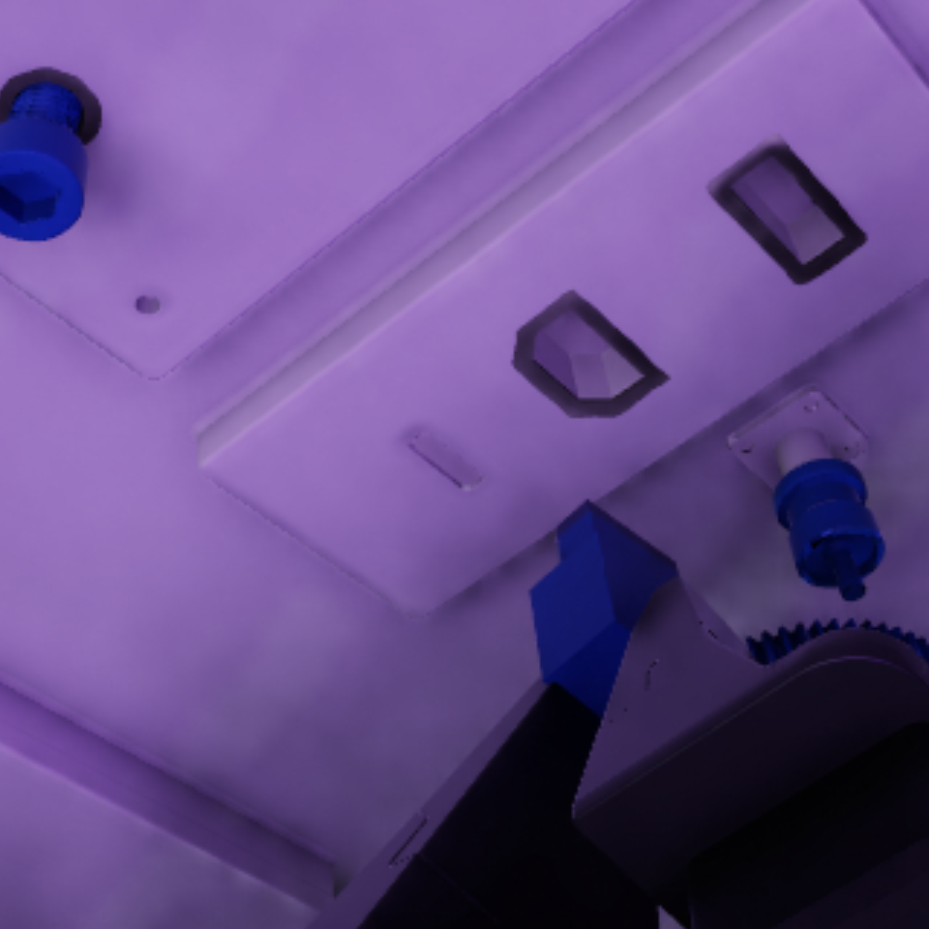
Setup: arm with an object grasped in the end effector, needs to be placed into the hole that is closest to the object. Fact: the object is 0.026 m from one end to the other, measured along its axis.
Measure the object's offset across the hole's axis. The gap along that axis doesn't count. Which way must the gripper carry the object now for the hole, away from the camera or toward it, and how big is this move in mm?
Toward the camera, 1.6 mm.
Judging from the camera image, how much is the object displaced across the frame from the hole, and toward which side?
2.0 mm toward the left
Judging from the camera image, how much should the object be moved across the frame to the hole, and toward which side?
2.0 mm toward the right
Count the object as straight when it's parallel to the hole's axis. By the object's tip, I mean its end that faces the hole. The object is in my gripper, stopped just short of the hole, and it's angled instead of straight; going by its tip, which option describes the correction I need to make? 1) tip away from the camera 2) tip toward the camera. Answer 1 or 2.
2
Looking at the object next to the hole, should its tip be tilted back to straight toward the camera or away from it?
Its tip should be tilted back toward the camera.
